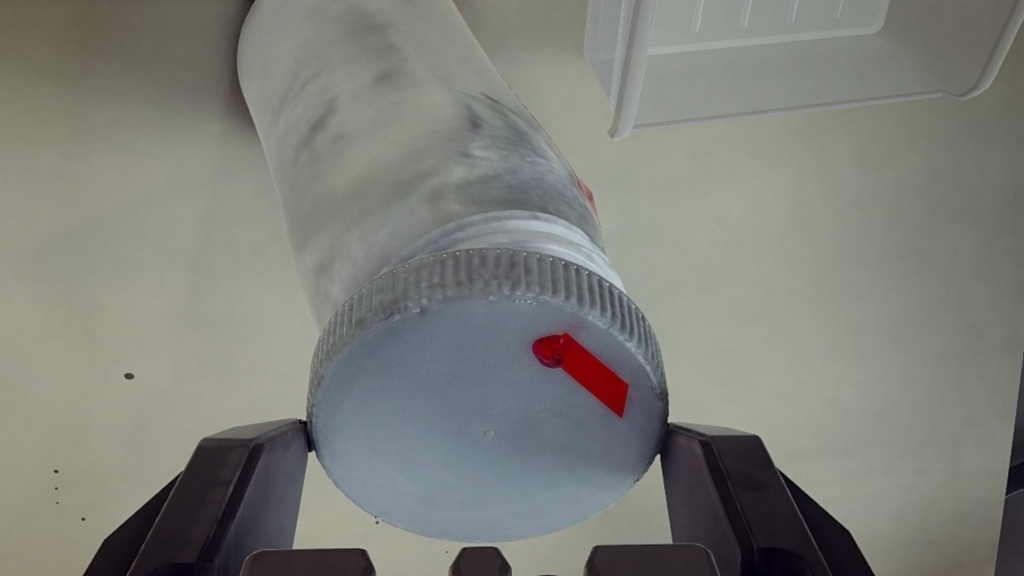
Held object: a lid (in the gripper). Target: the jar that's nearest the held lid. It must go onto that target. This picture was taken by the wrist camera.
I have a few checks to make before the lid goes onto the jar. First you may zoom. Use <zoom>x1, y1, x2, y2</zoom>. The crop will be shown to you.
<zoom>170, 16, 730, 576</zoom>
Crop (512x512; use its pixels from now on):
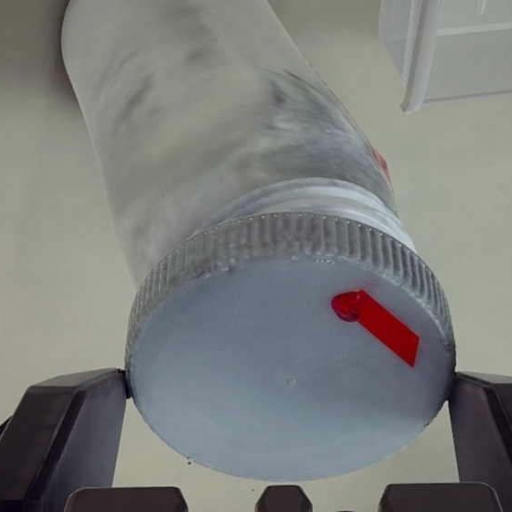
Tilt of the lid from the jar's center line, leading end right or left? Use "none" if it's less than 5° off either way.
Right
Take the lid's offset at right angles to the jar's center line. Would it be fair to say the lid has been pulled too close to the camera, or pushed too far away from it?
pulled
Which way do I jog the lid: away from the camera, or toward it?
away
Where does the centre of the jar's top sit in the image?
(299, 312)
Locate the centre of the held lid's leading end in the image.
(290, 338)
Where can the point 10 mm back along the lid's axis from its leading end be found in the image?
(291, 384)
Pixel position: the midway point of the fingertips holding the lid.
(292, 371)
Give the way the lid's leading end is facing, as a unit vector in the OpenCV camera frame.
[-0.03, -0.62, 0.78]
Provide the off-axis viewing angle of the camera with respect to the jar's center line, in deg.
45
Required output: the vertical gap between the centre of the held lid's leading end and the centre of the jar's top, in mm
10.8
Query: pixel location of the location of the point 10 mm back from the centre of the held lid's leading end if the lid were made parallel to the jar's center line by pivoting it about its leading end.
(310, 381)
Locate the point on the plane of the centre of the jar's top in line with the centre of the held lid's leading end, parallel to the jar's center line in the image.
(270, 295)
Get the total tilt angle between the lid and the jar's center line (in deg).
16
